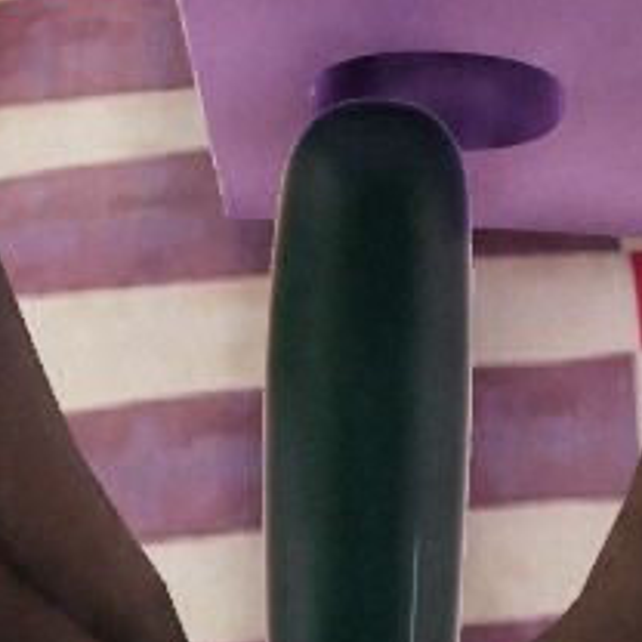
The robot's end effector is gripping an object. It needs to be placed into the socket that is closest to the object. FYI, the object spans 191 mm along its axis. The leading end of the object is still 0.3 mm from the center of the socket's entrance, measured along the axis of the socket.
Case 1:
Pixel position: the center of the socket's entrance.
(438, 104)

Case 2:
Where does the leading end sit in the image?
(378, 108)

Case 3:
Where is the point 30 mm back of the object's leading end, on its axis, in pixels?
(365, 470)

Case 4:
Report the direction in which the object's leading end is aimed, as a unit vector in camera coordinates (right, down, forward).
[0.01, -0.99, 0.16]

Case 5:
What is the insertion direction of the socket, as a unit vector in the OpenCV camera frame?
[0.00, -0.99, 0.16]

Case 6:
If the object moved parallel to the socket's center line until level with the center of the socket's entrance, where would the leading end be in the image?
(378, 105)

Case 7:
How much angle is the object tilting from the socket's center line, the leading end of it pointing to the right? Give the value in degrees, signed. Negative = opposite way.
0

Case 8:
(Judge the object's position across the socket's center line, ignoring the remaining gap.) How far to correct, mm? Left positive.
-4.9 mm

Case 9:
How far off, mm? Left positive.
4.9 mm
